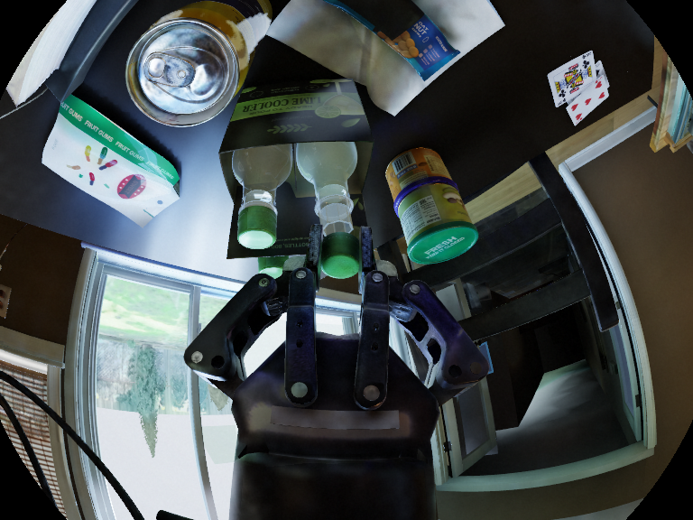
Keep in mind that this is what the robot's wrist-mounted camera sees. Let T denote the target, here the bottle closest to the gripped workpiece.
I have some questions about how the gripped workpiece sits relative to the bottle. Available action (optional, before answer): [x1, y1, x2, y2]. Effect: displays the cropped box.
[290, 210, 390, 310]
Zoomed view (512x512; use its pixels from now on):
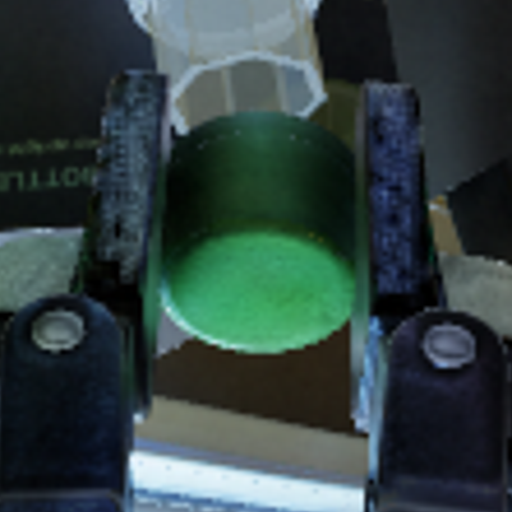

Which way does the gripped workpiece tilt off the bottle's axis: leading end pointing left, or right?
Right

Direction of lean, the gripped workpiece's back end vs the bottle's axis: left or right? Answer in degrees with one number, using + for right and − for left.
-8

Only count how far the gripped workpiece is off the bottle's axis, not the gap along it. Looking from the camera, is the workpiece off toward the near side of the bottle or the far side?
Far side

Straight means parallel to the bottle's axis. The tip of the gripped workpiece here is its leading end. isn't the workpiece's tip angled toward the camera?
no

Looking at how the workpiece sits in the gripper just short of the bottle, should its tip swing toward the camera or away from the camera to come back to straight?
Its tip should swing 15° toward the camera.
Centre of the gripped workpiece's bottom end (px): (261, 185)
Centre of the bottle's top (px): (244, 99)
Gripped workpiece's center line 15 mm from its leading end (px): (257, 276)
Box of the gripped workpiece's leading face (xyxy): [159, 109, 363, 252]
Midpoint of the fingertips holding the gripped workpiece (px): (265, 133)
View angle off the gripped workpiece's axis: 46°
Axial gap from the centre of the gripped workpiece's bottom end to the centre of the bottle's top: 7.7 mm
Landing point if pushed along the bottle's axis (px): (253, 133)
